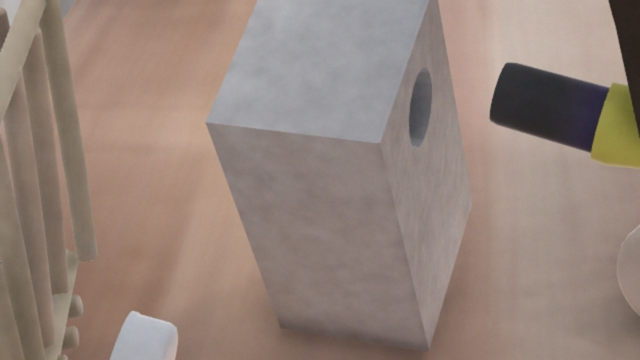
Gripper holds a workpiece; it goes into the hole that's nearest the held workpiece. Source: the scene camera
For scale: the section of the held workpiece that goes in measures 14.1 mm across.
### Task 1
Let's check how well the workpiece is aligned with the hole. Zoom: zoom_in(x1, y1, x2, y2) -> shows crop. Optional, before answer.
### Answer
zoom_in(290, 0, 640, 350)
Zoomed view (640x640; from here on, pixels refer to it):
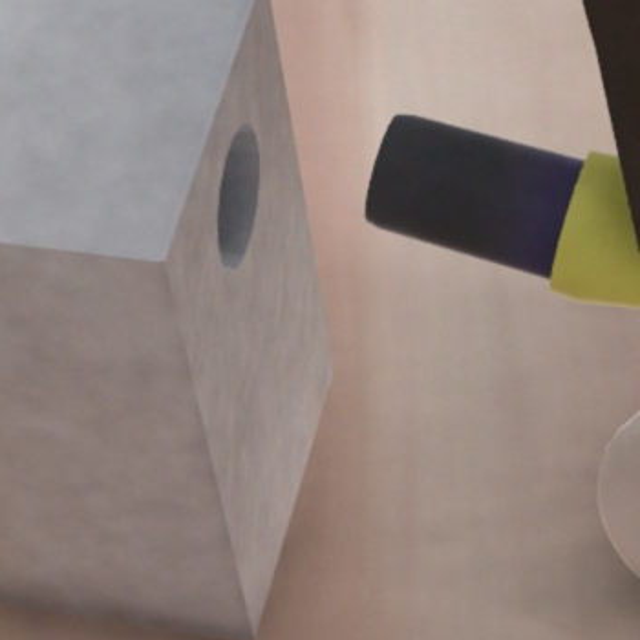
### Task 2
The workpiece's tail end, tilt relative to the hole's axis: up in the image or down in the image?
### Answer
Down
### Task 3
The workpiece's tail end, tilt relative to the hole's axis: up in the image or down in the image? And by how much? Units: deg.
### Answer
Down, 9°
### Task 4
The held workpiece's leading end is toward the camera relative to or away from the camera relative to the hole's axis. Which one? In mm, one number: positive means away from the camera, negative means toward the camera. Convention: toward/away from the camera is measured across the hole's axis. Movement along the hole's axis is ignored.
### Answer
-3
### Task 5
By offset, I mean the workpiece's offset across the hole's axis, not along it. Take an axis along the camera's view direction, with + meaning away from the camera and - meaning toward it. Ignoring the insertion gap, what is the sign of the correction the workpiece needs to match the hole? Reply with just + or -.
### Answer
+
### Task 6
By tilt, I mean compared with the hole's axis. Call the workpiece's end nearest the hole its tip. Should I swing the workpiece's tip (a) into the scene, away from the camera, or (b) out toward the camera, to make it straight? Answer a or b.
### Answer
a
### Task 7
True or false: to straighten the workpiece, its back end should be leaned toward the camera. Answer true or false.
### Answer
true
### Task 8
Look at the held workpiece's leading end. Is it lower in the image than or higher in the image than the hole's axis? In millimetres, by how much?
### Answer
Higher, 5 mm
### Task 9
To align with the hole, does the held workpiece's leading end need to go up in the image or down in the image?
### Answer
Down
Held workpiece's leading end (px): (382, 167)
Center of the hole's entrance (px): (239, 197)
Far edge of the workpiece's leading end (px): (391, 168)
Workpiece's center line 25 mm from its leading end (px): (588, 225)
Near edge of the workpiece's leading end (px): (372, 166)
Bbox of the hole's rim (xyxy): [217, 123, 259, 270]
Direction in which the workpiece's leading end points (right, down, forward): [-0.93, -0.28, 0.25]
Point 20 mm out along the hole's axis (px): (401, 215)
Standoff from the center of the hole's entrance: 18 mm
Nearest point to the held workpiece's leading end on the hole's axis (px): (382, 213)
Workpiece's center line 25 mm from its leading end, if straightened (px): (594, 190)
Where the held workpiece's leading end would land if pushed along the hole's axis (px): (237, 152)
